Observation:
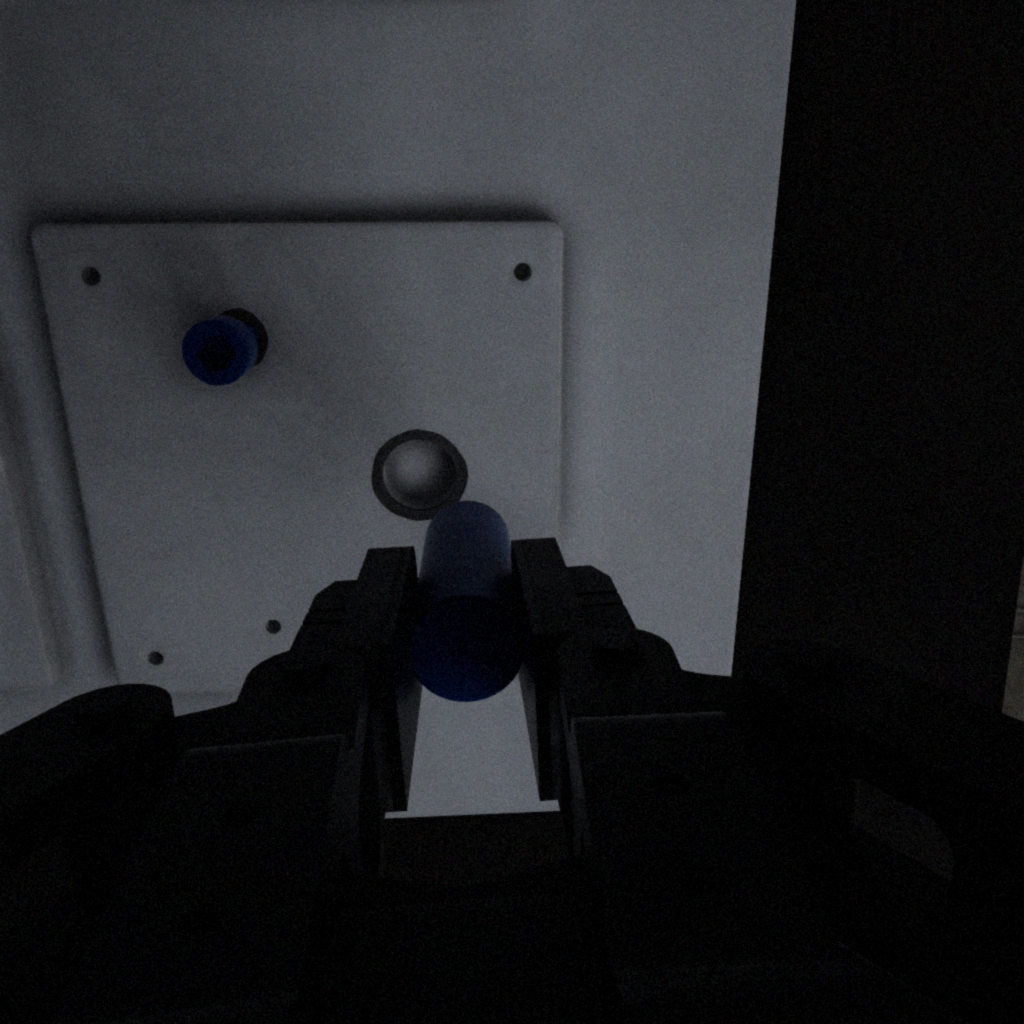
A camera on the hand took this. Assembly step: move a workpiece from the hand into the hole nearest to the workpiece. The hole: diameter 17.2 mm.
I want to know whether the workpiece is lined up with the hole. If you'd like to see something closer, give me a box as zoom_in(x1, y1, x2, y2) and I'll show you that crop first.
zoom_in(320, 420, 690, 790)
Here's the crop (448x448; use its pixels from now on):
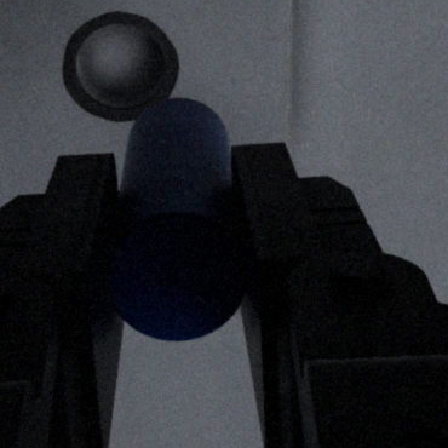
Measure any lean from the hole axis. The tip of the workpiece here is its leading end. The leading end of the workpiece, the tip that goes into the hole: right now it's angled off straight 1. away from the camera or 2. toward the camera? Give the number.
1
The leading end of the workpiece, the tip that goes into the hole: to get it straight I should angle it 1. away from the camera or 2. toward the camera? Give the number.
2
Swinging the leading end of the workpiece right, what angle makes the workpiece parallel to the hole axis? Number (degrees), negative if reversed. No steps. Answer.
-1
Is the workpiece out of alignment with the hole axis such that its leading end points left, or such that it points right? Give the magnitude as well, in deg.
right, 1°
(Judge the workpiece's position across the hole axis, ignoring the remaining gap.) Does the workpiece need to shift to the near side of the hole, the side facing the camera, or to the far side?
near
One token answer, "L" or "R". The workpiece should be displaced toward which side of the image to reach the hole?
L
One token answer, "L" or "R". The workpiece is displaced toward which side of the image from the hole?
R
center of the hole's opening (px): (120, 67)
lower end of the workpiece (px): (178, 145)
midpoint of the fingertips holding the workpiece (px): (177, 241)
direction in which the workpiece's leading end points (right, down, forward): [-0.05, -0.28, 0.96]
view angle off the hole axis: 18°
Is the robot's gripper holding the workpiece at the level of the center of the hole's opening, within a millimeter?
no
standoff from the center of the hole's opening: 33.5 mm
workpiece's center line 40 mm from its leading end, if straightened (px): (180, 265)
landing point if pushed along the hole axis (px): (177, 80)
